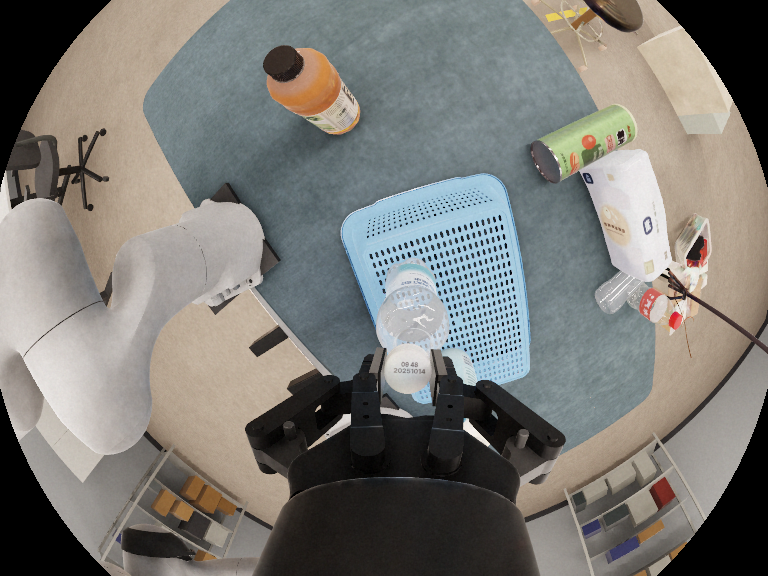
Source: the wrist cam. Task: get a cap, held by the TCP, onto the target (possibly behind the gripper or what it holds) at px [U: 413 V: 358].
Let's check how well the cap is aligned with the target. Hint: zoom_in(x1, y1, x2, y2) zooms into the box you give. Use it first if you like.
zoom_in(360, 320, 460, 420)
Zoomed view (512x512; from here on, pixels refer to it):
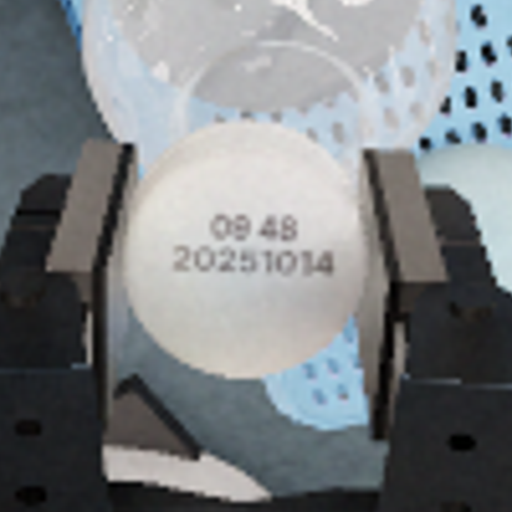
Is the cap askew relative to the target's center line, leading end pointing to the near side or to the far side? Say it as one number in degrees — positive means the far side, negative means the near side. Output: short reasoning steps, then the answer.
If it were straight, the cap would be seen about 38° from end-on
It's seen about 13° from end-on
Its rear end leans 38 - 13 = 25° to the near side, so its leading end points to the far side
Answer: 25
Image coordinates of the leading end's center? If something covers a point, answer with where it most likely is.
(244, 236)
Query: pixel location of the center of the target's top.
(276, 198)
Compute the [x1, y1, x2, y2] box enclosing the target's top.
[182, 120, 370, 270]
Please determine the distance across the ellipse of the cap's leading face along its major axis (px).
239
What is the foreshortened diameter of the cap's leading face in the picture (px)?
228
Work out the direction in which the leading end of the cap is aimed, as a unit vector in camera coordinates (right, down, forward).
[0.08, 0.05, 1.00]
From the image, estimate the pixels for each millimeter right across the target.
7.5
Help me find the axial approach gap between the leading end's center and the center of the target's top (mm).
8.7
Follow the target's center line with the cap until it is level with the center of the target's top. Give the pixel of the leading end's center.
(244, 196)
